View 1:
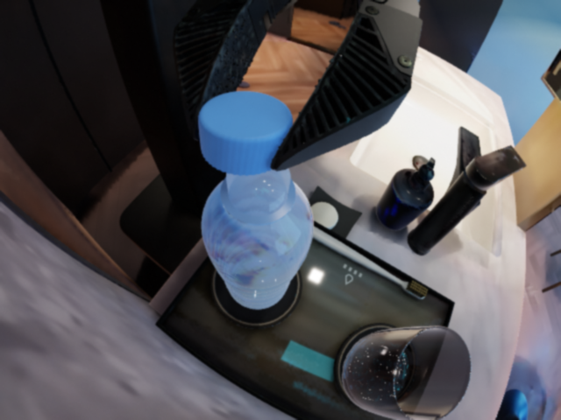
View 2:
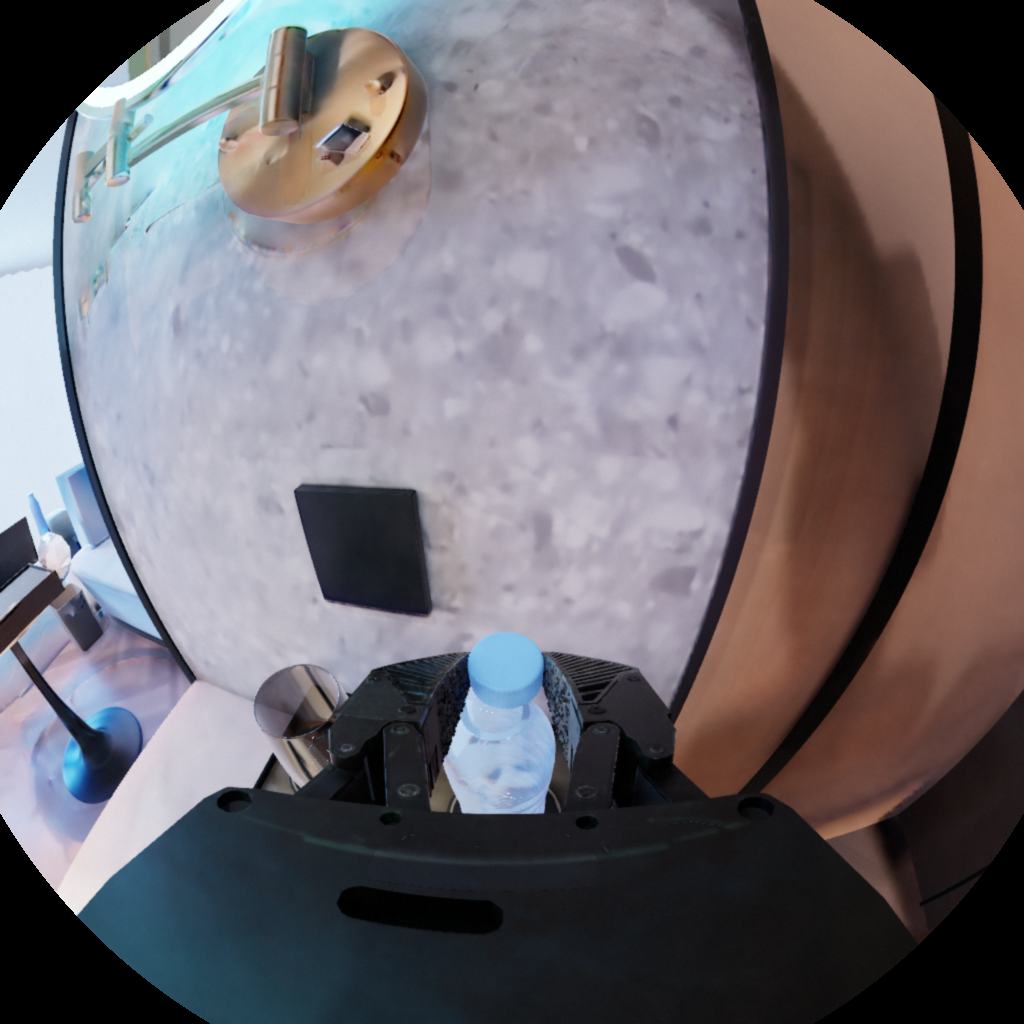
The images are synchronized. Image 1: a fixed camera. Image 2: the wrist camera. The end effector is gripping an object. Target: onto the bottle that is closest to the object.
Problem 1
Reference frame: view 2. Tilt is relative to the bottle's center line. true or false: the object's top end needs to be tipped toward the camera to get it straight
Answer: false
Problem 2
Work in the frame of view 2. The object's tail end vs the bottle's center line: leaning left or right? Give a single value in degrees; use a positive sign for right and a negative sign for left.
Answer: -1
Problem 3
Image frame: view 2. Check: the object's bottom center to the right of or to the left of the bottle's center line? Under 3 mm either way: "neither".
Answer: Right
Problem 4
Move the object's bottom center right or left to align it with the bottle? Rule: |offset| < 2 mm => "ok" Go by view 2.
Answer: Left
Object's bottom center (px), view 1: (244, 144)
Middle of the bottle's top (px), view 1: (258, 175)
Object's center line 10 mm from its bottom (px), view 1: (245, 121)
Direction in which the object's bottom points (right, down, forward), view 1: [-0.13, 0.59, 0.80]
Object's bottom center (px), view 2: (506, 678)
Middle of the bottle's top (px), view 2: (494, 698)
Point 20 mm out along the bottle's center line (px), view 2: (492, 670)
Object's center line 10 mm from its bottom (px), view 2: (505, 665)
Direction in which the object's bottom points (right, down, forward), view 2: [0.02, 0.83, 0.56]
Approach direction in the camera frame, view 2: [0.01, 0.89, 0.46]
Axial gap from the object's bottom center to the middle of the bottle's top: 14.5 mm
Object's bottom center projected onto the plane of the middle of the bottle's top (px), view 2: (507, 698)
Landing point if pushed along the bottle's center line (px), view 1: (245, 170)
